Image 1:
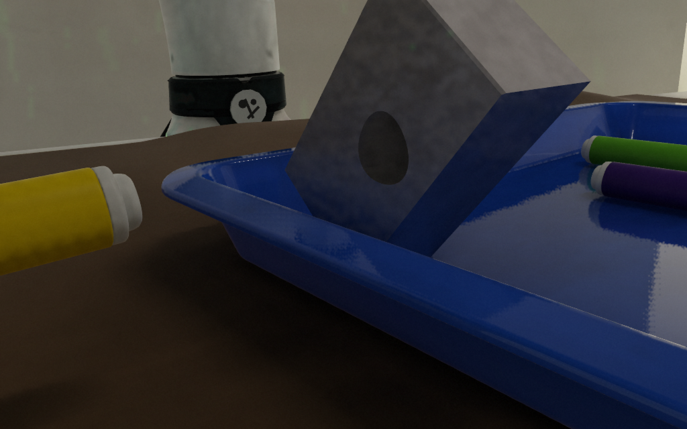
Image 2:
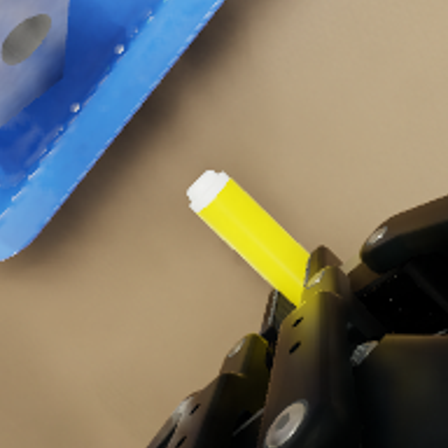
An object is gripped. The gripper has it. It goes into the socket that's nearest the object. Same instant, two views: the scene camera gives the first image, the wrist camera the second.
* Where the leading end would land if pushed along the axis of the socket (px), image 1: (386, 151)
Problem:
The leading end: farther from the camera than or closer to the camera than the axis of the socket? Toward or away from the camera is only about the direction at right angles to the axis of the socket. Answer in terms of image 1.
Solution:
Closer
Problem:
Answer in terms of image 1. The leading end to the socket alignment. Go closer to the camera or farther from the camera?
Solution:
Farther
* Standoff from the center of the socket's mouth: 67.2 mm
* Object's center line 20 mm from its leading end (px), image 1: (22, 226)
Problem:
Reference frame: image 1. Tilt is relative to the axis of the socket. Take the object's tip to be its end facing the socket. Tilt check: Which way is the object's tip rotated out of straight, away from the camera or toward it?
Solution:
The tip is rotated 4° toward the camera.
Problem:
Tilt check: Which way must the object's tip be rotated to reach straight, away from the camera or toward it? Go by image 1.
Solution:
The tip must be rotated 4° away from the camera.
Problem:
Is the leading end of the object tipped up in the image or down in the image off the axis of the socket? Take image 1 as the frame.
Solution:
Up
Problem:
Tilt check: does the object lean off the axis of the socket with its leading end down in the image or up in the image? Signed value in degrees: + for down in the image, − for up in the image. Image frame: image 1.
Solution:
-2
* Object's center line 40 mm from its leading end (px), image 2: (287, 267)
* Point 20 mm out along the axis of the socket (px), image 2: (76, 83)
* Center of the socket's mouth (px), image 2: (26, 39)
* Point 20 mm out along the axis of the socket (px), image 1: (322, 161)
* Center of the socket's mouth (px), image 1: (382, 149)
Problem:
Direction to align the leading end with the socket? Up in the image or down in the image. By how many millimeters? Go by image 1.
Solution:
Up, 0.6 mm
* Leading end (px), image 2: (197, 181)
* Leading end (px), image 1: (134, 200)
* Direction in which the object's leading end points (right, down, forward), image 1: [0.81, -0.24, 0.53]
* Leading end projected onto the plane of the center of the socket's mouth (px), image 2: (29, 35)
